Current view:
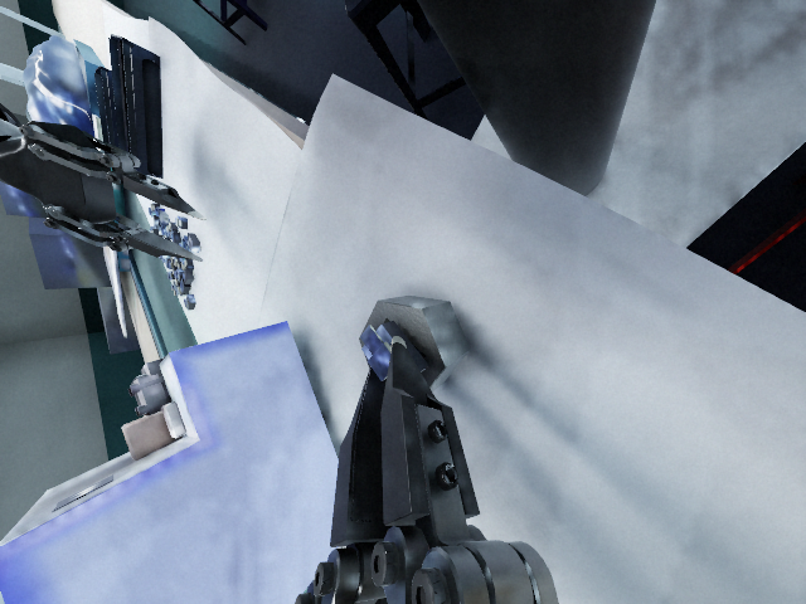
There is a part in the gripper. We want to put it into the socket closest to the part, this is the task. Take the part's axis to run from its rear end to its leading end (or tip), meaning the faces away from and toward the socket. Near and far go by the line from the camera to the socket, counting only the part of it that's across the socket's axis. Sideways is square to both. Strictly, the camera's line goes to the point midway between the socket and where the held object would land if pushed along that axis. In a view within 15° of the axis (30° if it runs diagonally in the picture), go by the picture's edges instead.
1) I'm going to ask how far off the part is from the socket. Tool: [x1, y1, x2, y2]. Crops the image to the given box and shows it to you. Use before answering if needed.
[330, 270, 480, 420]
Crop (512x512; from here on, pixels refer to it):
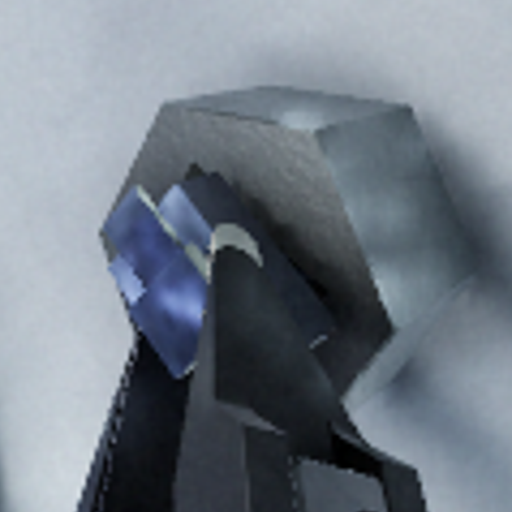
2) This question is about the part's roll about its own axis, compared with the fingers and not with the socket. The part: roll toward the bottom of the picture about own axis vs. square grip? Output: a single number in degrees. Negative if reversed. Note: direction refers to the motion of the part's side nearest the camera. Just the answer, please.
0.0
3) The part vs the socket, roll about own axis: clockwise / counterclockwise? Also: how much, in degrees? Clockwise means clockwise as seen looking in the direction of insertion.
Clockwise, 9.4 degrees
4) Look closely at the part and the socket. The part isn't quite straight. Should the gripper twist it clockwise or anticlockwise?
anticlockwise
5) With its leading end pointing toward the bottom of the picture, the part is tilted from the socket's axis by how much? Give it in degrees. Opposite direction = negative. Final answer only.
-1.0
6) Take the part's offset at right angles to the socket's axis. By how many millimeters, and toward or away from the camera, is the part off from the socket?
2.2 mm toward the camera.
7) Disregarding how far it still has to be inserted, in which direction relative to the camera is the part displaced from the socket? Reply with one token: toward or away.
toward
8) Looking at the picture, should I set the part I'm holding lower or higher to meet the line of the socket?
higher
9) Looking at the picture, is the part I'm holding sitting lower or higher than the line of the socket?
lower
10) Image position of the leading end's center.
(237, 285)
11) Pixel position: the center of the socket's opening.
(226, 274)
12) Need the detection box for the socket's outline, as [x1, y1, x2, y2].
[140, 161, 328, 391]
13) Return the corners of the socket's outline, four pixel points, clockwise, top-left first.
(193, 161), (328, 293), (259, 391), (140, 259)
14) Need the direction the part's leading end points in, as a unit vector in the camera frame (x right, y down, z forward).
[0.57, -0.12, 0.81]
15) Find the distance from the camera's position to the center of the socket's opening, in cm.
11.6 cm
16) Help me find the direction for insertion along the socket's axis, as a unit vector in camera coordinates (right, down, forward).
[0.59, -0.11, 0.80]
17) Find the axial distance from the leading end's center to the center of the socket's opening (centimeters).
0.12 cm
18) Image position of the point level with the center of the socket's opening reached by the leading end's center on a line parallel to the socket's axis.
(242, 282)
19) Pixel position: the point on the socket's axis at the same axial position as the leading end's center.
(220, 277)
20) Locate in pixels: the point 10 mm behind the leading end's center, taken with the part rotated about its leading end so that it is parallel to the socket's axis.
(189, 307)
